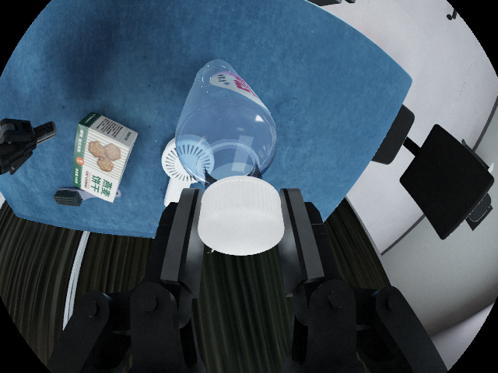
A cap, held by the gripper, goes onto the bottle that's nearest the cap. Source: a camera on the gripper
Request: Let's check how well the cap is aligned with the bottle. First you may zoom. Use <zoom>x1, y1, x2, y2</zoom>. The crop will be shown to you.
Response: <zoom>160, 120, 320, 280</zoom>
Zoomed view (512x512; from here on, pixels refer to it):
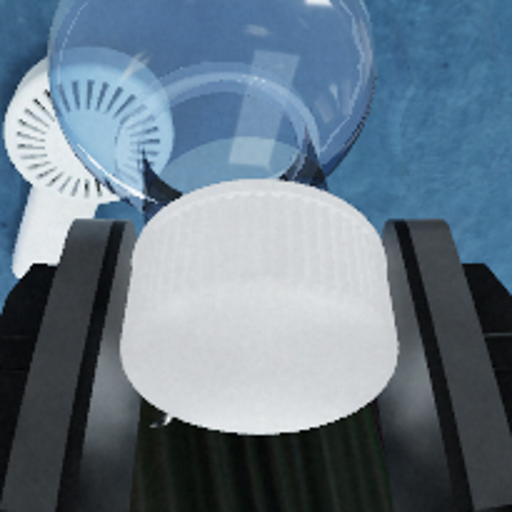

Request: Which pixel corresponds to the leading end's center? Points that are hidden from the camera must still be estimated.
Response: (259, 276)

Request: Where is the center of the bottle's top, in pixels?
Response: (218, 162)

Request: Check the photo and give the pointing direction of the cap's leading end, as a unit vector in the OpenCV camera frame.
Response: [-0.03, -0.68, 0.73]

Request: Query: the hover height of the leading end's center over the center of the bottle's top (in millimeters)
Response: 22.7 mm

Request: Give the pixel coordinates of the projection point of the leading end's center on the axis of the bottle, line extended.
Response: (237, 276)

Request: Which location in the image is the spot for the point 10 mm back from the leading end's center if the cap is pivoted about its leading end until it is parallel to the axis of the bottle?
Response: (272, 341)

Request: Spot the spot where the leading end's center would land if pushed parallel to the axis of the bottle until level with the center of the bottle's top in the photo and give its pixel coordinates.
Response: (237, 163)

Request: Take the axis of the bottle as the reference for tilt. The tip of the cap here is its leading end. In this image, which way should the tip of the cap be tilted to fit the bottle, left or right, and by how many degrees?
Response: Left, 8 degrees

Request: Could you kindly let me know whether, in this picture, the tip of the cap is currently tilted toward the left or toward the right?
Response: The tip is tilted toward the right.

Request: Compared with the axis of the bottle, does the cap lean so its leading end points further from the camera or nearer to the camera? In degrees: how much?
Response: further, 2°

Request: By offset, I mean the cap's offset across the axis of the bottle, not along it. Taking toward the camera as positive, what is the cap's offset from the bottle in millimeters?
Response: -0.7 mm

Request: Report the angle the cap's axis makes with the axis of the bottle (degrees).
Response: 9°
